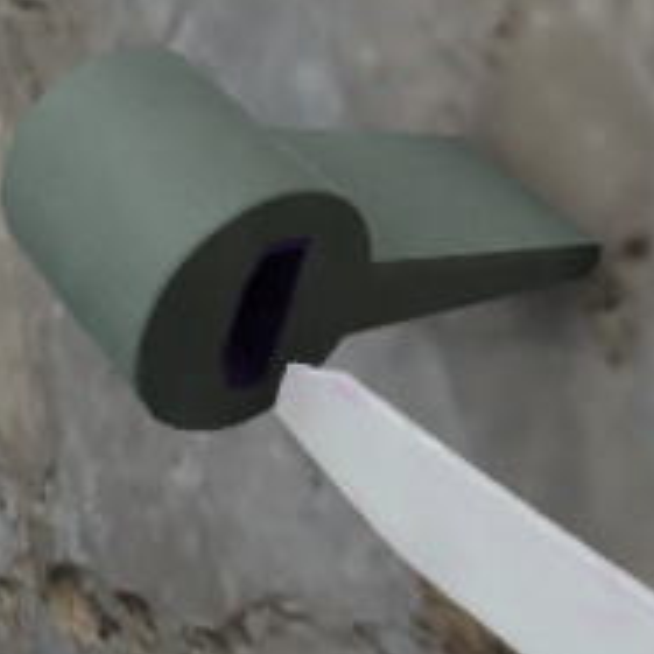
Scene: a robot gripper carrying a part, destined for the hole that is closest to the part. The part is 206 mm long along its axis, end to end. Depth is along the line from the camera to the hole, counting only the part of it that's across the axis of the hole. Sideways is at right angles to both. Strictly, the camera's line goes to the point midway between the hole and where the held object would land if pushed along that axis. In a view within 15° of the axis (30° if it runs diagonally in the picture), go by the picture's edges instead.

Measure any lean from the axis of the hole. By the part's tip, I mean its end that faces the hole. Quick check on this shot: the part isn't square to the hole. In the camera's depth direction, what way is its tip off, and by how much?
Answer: Toward the camera, 5°
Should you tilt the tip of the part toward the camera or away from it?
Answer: away
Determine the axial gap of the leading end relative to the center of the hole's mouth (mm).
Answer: 9 mm
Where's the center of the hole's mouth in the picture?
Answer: (260, 317)
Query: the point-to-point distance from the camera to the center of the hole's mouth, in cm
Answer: 14.5 cm
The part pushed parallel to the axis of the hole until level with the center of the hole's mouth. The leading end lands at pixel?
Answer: (240, 342)
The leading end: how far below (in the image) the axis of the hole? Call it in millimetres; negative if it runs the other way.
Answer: 4
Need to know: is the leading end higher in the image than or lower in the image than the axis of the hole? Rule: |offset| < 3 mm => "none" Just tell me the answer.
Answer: Lower
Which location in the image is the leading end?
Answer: (282, 385)
